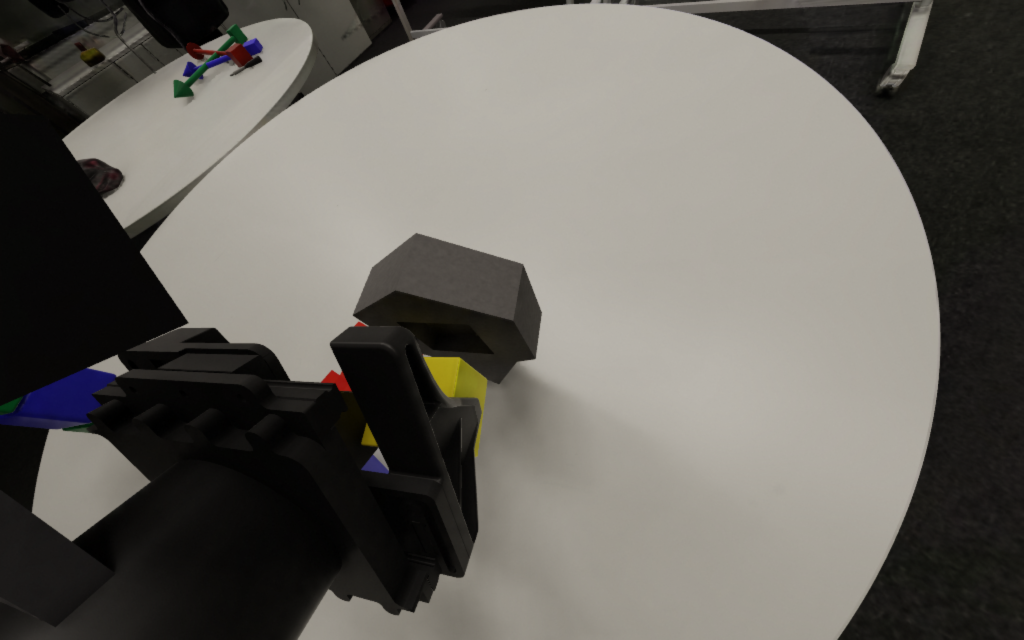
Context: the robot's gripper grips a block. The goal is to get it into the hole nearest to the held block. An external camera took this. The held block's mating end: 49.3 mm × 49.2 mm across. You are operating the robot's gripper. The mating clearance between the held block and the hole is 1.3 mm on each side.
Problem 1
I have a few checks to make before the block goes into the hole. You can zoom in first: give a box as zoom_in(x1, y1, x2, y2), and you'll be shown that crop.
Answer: zoom_in(350, 250, 550, 450)
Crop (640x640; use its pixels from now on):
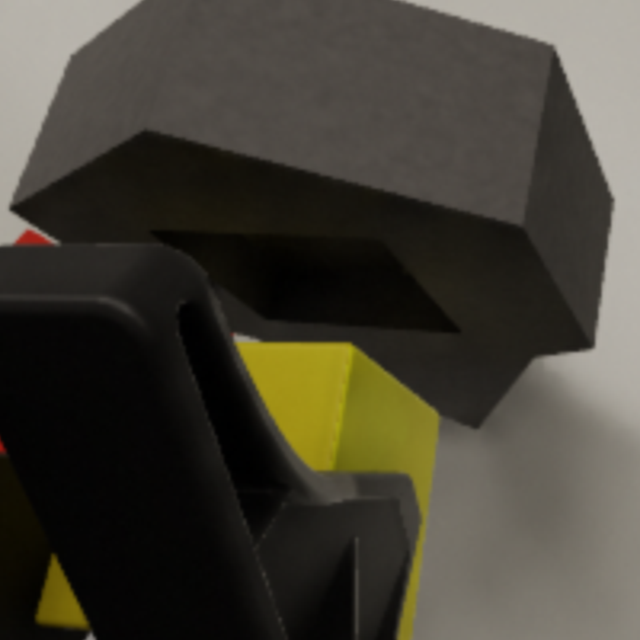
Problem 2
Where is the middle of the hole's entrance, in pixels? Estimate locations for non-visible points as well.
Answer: (314, 285)
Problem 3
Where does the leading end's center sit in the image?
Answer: (286, 378)
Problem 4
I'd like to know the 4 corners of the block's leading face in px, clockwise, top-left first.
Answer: (106, 337), (352, 340), (442, 412), (237, 407)
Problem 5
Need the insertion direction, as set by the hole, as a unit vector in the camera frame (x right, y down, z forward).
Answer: [0.16, -0.90, 0.41]
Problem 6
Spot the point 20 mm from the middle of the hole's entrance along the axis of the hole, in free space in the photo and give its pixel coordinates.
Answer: (291, 373)
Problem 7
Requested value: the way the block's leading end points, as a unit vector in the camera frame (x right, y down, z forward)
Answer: [0.09, -0.91, 0.41]
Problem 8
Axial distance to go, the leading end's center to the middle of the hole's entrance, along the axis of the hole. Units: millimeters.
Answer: 23 mm
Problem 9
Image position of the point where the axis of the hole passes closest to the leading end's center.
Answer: (287, 387)
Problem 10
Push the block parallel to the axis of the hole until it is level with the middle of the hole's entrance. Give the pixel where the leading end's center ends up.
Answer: (314, 271)
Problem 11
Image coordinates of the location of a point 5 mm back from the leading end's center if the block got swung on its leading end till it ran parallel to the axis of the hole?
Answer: (280, 402)
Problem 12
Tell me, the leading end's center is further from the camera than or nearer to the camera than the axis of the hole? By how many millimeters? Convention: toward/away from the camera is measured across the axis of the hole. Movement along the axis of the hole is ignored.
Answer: nearer, 8 mm
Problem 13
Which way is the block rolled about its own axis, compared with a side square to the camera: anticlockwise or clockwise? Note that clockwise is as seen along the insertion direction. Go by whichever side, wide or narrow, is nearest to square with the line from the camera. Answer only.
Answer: anticlockwise
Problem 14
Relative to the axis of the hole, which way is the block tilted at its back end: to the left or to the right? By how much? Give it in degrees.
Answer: right, 4°
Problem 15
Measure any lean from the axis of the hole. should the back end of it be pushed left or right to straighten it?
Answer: left
